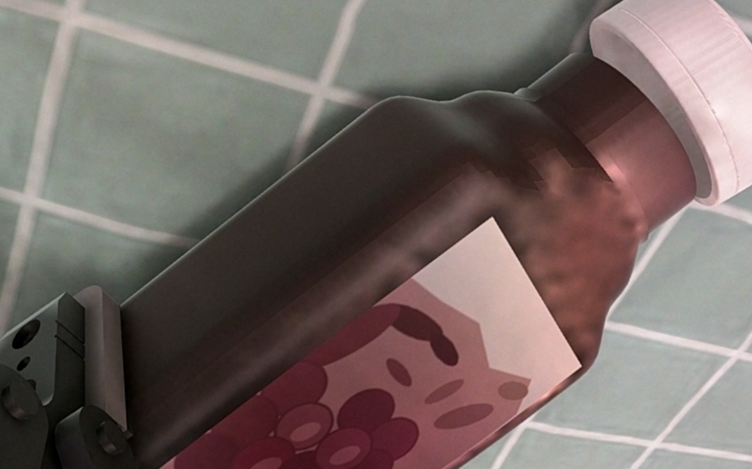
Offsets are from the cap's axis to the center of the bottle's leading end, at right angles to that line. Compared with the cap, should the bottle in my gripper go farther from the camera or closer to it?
It should go closer to the camera.

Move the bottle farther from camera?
No

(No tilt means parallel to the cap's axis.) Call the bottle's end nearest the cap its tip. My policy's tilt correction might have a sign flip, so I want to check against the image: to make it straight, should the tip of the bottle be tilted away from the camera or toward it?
The tip should be tilted toward the camera.

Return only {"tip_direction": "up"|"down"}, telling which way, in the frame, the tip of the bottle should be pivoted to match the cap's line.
{"tip_direction": "down"}

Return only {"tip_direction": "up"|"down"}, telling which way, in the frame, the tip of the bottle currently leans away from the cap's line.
{"tip_direction": "up"}

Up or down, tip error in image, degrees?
Up 6°
